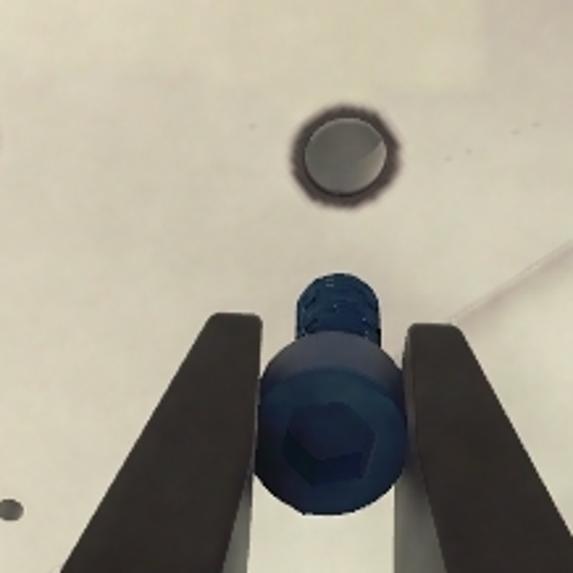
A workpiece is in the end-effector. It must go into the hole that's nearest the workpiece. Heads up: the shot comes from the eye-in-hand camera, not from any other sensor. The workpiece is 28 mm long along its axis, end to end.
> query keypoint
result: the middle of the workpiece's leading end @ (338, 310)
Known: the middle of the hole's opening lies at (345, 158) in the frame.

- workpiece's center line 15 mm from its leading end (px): (334, 375)
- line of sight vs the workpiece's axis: 21°
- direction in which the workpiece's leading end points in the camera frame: [-0.07, -0.32, 0.94]
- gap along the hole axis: 31 mm
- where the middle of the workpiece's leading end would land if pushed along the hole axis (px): (343, 181)
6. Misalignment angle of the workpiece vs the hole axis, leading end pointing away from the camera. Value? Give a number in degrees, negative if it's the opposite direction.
7
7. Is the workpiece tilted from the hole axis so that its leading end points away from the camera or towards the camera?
away
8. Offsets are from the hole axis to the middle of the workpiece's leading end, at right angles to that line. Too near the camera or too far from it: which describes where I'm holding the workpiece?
Too far from it.
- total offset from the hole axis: 3 mm
